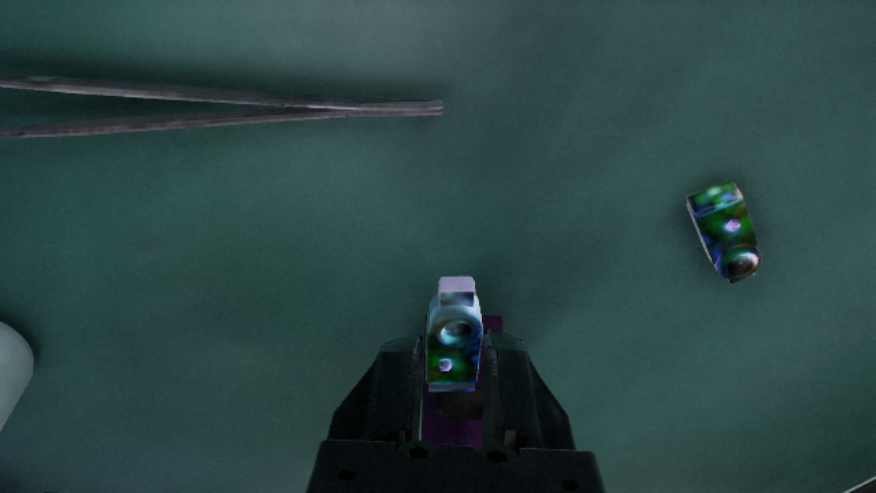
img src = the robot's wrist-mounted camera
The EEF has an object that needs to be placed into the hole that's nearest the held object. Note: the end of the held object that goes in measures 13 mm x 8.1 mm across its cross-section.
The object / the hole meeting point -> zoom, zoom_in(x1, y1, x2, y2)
zoom_in(370, 270, 570, 470)
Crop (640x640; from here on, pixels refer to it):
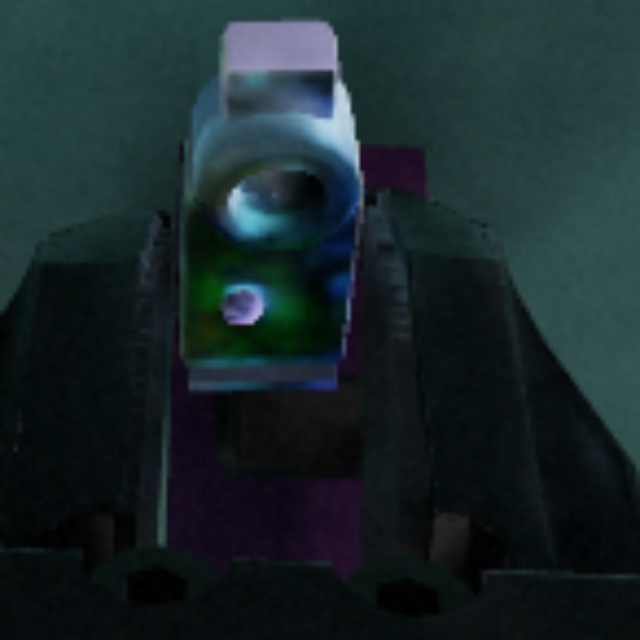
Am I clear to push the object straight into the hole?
Not yet. Roll the object 3° clockwise, as seen from its back end. Shift the object 5 mm right. Then push it straight in.
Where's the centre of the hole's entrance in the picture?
[312, 425]
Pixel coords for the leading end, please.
[259, 351]
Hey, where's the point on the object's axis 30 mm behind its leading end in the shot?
[280, 85]
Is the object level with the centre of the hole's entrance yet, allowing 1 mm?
no
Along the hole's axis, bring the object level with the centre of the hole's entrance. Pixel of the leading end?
[256, 424]
